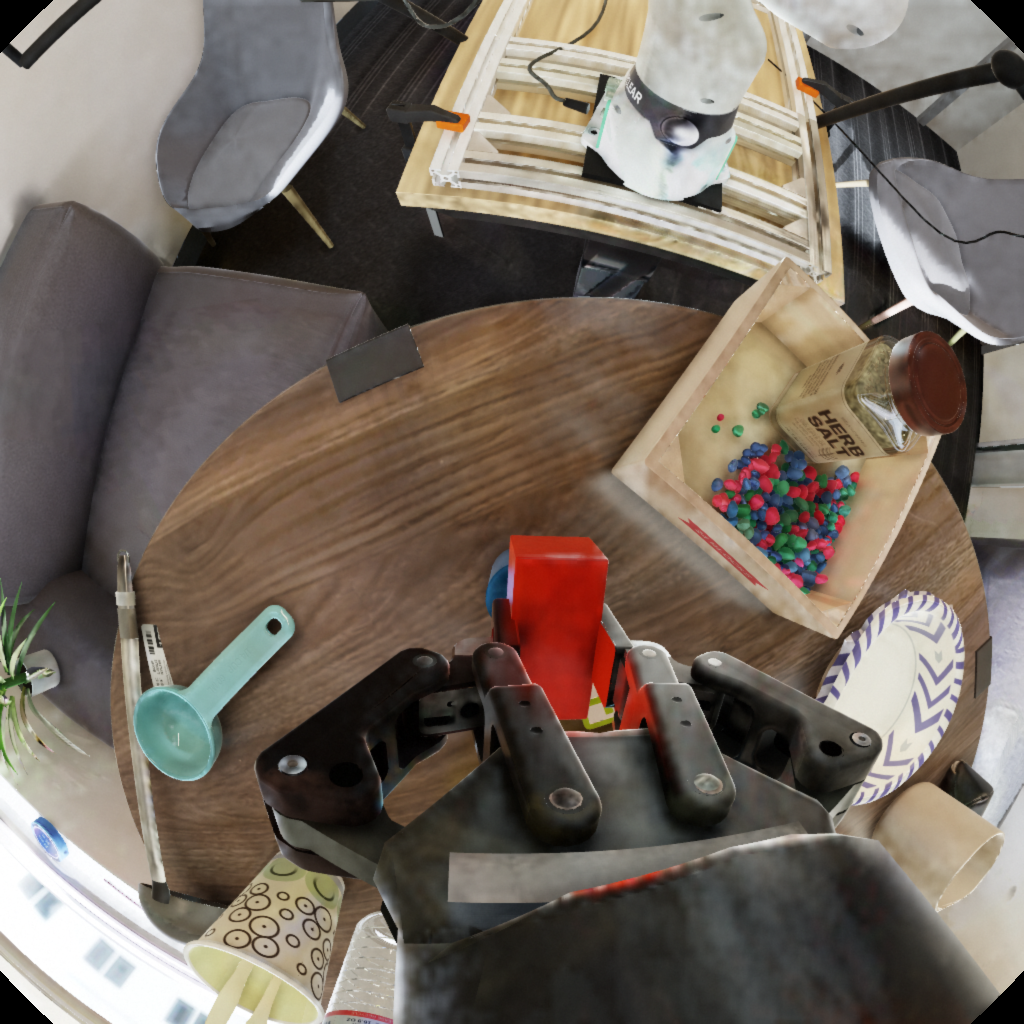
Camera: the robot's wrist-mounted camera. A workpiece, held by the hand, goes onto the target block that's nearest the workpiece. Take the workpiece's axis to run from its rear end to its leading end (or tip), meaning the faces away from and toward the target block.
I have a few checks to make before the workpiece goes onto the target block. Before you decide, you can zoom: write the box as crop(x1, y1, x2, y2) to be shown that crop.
crop(440, 510, 670, 740)
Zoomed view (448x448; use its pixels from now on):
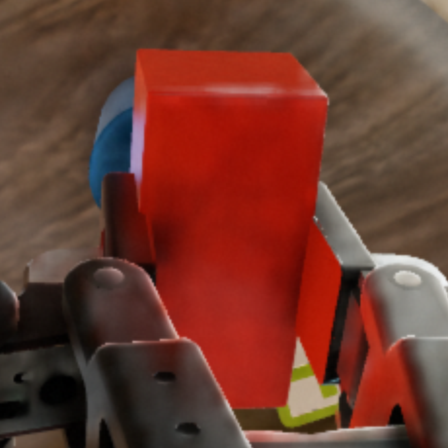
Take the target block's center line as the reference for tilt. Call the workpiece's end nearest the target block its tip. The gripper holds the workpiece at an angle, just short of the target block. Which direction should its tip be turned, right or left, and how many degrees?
Right, 4 degrees
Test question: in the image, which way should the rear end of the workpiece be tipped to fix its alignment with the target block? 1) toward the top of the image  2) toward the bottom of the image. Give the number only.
1
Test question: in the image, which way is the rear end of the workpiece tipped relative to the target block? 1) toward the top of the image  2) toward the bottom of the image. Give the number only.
2
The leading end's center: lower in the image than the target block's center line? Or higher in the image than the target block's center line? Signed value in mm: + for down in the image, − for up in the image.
3.5
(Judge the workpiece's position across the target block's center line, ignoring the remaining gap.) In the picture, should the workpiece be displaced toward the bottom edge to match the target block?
No
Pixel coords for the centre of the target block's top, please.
(160, 173)
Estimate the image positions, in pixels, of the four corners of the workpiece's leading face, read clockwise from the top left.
(136, 46), (291, 52), (260, 327), (120, 327)
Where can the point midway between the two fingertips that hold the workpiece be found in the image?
(208, 223)
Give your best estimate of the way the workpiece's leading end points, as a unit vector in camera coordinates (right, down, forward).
[-0.07, -0.20, 0.98]
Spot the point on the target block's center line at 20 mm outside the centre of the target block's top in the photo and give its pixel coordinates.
(163, 196)
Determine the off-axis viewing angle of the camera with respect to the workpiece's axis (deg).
25
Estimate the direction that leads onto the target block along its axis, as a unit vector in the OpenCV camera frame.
[-0.01, -0.03, 1.00]
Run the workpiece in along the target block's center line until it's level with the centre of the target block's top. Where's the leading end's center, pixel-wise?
(200, 189)
